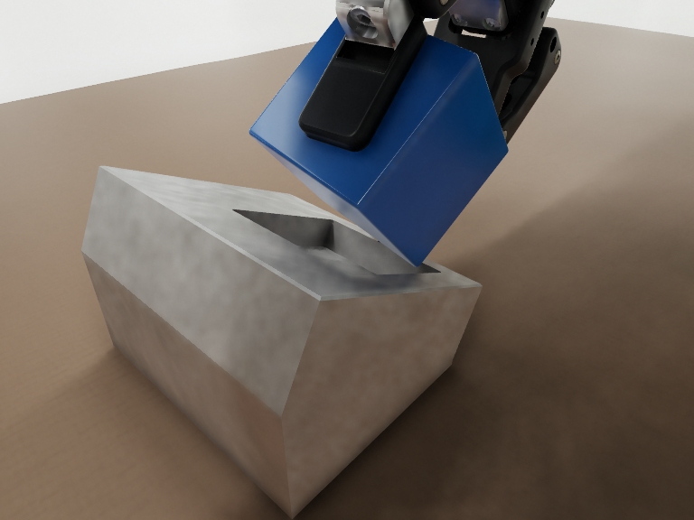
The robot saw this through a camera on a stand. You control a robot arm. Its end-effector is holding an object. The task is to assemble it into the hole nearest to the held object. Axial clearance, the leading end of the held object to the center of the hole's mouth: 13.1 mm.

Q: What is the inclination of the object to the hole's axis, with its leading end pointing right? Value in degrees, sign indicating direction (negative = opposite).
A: -20
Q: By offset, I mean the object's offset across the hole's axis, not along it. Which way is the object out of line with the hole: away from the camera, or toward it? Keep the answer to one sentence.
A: It is out of line toward the camera.
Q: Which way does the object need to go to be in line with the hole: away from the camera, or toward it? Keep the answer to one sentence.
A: It needs to go away from the camera.
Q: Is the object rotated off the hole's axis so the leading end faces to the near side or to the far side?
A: near side
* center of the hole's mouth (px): (340, 241)
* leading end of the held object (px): (335, 203)
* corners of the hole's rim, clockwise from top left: (229, 208), (332, 219), (442, 272), (351, 275)
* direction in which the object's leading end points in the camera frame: [-0.61, 0.79, 0.01]
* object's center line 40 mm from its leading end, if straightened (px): (377, 75)
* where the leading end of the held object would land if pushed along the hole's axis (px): (323, 242)
